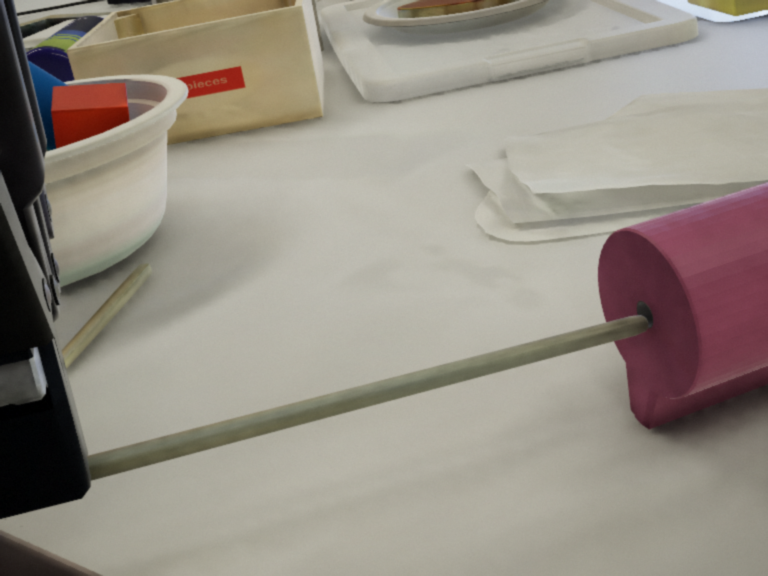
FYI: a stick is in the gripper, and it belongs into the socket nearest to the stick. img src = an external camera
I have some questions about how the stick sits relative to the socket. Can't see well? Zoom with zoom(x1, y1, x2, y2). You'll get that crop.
zoom(550, 260, 680, 390)
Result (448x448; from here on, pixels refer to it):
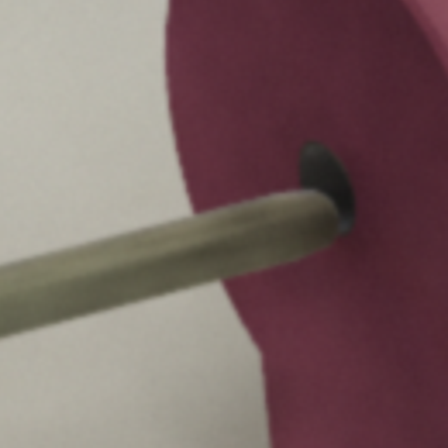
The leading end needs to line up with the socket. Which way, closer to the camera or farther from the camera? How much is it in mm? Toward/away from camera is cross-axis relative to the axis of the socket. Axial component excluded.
Farther, 0.5 mm
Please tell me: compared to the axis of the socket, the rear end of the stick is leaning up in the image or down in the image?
Up
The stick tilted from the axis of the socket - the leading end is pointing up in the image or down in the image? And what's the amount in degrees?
Down, 4°
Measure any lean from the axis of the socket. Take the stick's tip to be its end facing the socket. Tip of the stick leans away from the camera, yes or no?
No
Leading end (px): [329, 215]
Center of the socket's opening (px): [327, 188]
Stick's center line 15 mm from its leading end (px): [122, 269]
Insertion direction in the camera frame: [0.92, -0.29, 0.27]
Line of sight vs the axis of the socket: 62°
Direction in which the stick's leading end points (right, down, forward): [0.95, -0.23, 0.20]
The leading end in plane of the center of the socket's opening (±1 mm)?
Yes
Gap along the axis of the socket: 0.8 mm
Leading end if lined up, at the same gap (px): [316, 192]
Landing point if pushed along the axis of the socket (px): [339, 212]
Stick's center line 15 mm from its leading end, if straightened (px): [133, 284]
